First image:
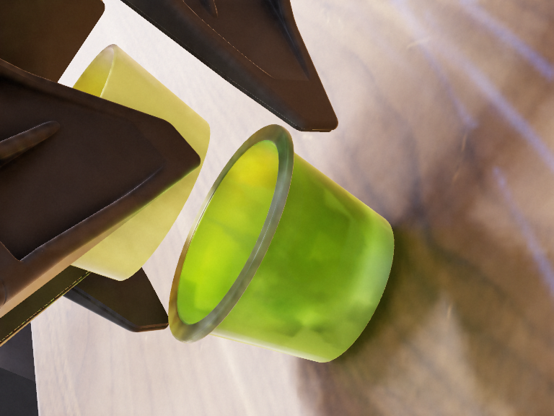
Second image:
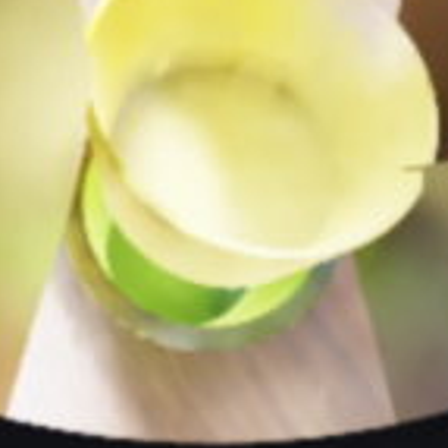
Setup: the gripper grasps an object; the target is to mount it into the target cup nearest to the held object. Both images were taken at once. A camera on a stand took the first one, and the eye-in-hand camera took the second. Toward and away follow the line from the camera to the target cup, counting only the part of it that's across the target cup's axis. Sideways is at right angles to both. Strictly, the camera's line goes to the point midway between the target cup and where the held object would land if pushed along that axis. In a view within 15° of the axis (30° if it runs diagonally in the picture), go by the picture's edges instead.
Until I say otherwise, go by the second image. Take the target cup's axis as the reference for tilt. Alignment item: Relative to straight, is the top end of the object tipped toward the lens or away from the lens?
The top end is tipped 4° away from the lens.
